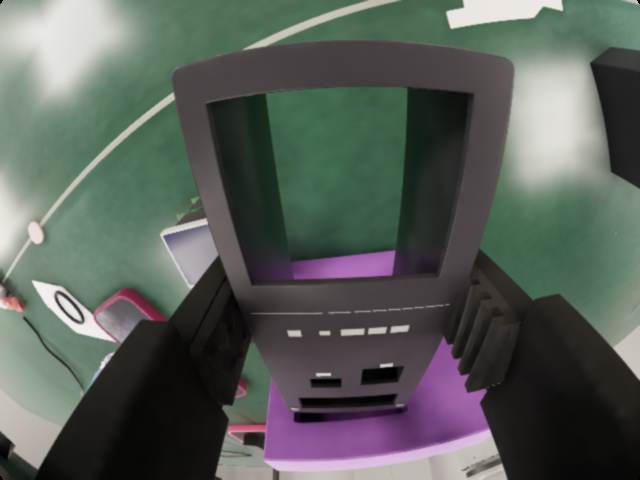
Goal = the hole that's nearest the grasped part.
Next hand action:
Swing the grasped part's rear end 3° left and 4° away from the camera, pivoting on its leading end. Twist it 2° counterclockwise, as seen from its rear end. Shift the grasped part 0.5 mm toward the camera. Then guide it straight in.

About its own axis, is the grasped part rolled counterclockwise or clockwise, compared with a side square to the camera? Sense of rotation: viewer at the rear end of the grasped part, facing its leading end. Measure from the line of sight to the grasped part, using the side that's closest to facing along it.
Counterclockwise

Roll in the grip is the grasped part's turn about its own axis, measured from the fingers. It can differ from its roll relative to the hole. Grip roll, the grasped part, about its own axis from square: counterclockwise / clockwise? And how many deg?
Clockwise, 1°

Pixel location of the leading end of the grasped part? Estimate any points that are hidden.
(345, 359)

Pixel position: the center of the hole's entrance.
(346, 368)

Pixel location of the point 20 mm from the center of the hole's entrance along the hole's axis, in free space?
(343, 338)

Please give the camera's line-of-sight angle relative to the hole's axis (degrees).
31°

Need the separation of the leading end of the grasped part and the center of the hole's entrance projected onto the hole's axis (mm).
6.1 mm

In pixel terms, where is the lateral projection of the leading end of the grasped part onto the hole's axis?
(345, 360)

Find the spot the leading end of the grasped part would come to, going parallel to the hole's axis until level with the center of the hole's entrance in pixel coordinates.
(346, 367)

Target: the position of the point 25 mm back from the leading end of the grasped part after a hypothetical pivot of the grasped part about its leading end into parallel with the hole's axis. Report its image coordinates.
(341, 316)
